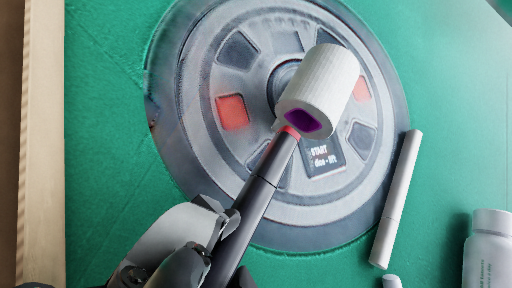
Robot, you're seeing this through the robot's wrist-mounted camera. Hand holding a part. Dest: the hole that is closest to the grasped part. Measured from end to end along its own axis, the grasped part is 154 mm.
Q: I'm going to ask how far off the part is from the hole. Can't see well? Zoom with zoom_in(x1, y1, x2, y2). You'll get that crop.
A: zoom_in(230, 90, 350, 210)
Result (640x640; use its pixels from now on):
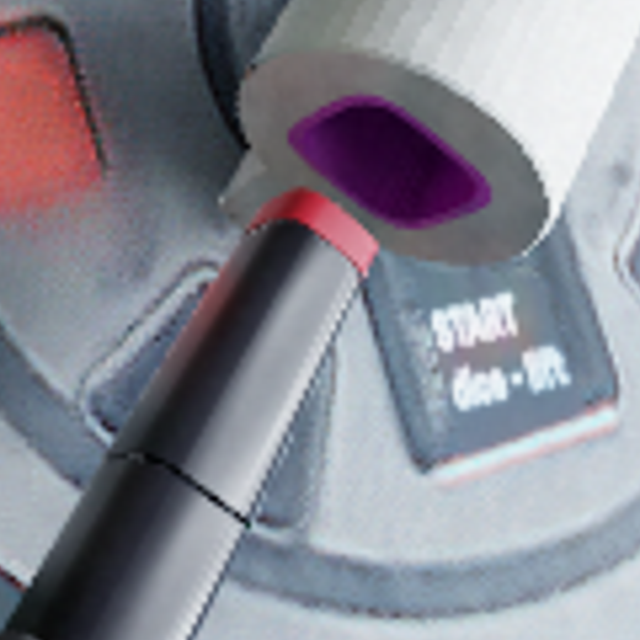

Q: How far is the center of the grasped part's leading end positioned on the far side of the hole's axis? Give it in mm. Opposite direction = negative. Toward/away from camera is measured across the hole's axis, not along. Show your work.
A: Leading end at [320, 223], hole at [386, 165]
Gap along the axis ≈ 9.9 mm
Pushed straight in, it lands at [355, 157]
Its miss has a component of 7.0 px further from the camera
Scale that way ≈ 4.48 px/mm
Offset = 7.0 / 4.48 = 1.6 mm
Answer: +1.6
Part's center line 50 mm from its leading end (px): [112, 608]
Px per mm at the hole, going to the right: 8.6
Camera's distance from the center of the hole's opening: 15.0 cm
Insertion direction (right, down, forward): [0.47, -0.80, 0.36]
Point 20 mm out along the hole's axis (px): [313, 304]
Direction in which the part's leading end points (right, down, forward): [0.47, -0.79, 0.40]
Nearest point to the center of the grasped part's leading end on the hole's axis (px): [351, 232]
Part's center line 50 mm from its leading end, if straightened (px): [111, 611]
